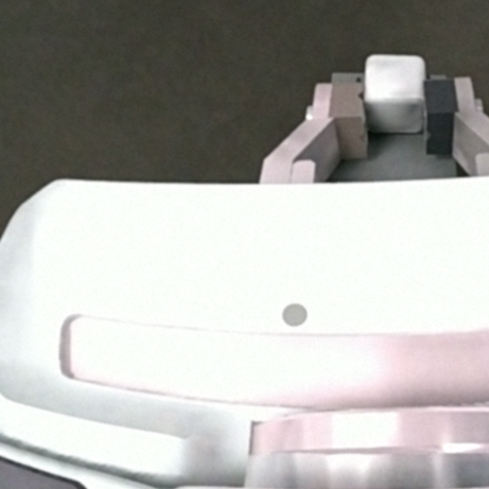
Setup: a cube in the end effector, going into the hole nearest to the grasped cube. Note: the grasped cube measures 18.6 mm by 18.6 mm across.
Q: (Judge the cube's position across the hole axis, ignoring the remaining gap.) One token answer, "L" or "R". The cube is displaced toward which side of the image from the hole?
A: L

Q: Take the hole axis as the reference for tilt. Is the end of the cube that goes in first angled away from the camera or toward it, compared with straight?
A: away

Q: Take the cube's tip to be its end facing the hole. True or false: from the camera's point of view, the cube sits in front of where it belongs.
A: True

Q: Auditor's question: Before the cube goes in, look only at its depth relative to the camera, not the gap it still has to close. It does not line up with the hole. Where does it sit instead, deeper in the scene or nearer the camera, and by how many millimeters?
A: Nearer the camera, 4.4 mm
